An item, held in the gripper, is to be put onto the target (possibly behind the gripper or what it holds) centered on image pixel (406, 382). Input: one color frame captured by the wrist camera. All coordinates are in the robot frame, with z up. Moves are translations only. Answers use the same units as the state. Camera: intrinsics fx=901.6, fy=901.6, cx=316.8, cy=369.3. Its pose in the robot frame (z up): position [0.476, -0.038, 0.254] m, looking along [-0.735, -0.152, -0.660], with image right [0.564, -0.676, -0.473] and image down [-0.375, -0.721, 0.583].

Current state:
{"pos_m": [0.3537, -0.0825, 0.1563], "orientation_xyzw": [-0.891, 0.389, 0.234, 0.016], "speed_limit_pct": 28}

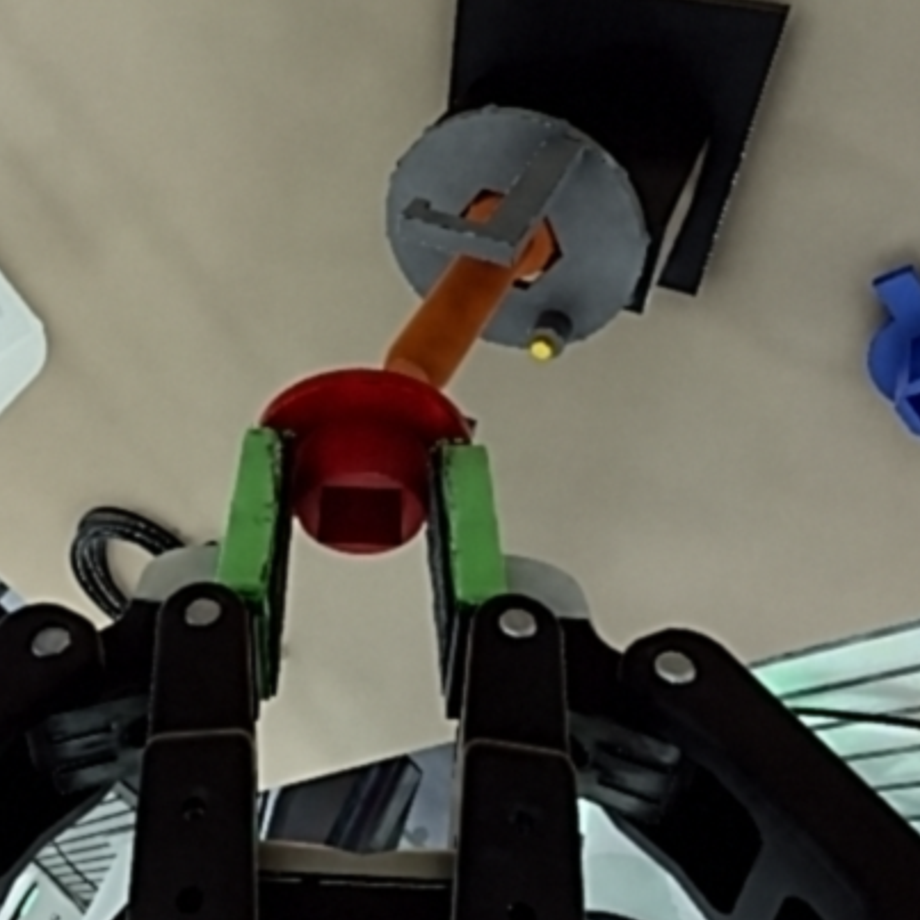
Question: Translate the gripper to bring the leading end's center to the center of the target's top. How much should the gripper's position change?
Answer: [-0.0003, 0.0001, -0.0207]
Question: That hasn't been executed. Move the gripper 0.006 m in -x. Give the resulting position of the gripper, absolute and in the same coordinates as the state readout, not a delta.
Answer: [0.3477, -0.0825, 0.1563]
